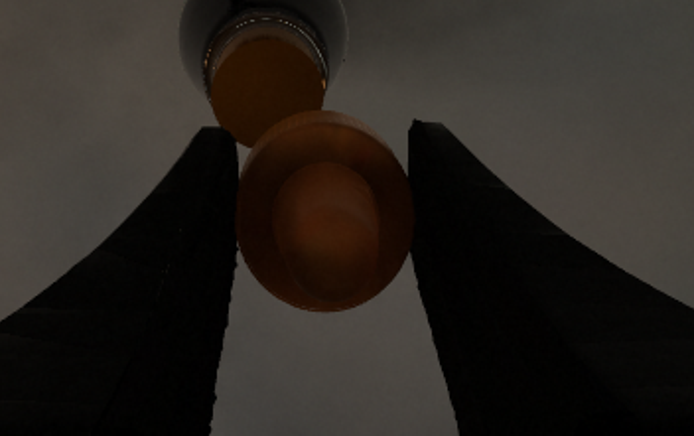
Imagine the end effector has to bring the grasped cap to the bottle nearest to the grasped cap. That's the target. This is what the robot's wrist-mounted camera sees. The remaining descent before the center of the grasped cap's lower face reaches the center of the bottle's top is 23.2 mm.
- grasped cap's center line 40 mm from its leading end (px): [331, 250]
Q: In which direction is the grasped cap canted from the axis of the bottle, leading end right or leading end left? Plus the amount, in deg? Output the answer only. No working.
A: right, 1°
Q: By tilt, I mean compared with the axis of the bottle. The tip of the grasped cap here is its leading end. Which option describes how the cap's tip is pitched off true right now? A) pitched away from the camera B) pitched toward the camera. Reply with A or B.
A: A
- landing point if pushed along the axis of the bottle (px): [310, 149]
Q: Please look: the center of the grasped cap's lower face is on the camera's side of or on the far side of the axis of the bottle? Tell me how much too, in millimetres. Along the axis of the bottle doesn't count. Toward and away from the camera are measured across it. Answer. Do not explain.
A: far side, 14 mm
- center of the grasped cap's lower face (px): [321, 194]
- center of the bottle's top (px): [267, 95]
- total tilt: 15°
